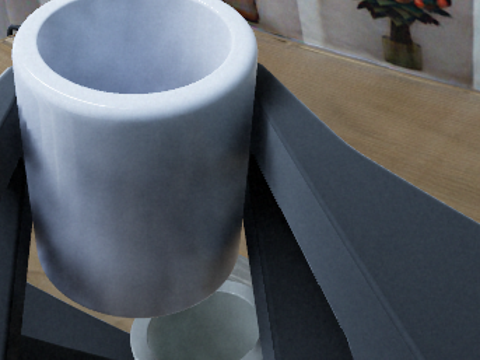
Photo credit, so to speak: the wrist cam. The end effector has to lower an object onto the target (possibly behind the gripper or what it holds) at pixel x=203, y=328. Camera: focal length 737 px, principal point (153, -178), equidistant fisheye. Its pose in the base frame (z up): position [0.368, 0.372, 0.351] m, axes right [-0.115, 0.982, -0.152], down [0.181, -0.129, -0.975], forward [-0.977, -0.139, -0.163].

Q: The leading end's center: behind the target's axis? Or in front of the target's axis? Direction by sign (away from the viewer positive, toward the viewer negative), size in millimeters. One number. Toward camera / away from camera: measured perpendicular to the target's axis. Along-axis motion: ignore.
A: 5.5

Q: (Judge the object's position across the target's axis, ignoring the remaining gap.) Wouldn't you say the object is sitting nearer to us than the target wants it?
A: No

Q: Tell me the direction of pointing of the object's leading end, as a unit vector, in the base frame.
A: [-0.09, -0.16, -0.98]

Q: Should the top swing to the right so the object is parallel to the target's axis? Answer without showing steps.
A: no

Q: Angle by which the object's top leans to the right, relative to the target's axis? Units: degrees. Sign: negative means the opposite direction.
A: 7.8

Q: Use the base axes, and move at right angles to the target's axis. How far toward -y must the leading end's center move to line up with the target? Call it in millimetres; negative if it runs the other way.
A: -8.9

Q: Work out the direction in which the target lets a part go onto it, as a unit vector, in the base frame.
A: [0.00, 0.00, -1.00]

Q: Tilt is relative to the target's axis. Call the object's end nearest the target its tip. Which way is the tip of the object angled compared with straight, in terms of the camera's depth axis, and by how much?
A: Away from the camera, 7.4°

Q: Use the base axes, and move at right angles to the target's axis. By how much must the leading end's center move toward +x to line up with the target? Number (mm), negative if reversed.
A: 3.5
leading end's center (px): (138, 243)
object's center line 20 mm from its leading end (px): (136, 157)
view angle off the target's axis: 41.2 degrees
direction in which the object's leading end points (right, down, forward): [0.00, 0.96, 0.27]
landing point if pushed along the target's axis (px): (155, 316)
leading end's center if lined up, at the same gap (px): (189, 255)
